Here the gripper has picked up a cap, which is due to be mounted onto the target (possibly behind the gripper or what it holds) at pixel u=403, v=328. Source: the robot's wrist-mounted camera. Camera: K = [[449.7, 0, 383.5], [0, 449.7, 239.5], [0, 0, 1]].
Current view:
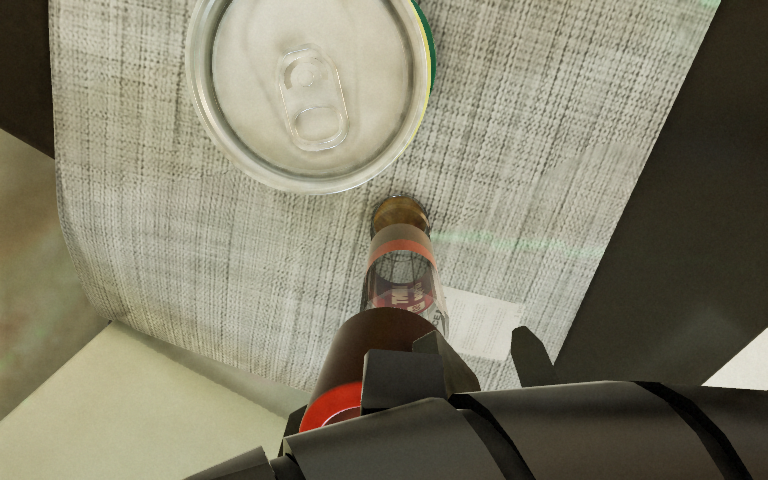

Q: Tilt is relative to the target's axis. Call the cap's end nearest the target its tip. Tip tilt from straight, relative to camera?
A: 3° away from the camera.
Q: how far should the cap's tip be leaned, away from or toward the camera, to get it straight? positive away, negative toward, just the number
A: -3°
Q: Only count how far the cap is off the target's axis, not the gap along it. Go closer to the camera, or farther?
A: Farther.
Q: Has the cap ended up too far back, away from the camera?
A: No
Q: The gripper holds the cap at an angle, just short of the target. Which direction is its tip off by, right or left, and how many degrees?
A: Right, 5 degrees
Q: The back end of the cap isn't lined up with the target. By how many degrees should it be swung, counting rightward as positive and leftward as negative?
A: +5°
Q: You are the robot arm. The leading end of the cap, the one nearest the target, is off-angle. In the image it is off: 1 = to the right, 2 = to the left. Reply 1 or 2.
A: 1
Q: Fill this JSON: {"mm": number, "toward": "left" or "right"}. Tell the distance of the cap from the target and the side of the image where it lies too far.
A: {"mm": 5, "toward": "left"}
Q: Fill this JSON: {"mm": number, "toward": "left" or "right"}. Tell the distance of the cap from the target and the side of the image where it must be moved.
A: {"mm": 5, "toward": "right"}
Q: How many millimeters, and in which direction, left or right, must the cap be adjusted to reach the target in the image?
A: 5 mm, right
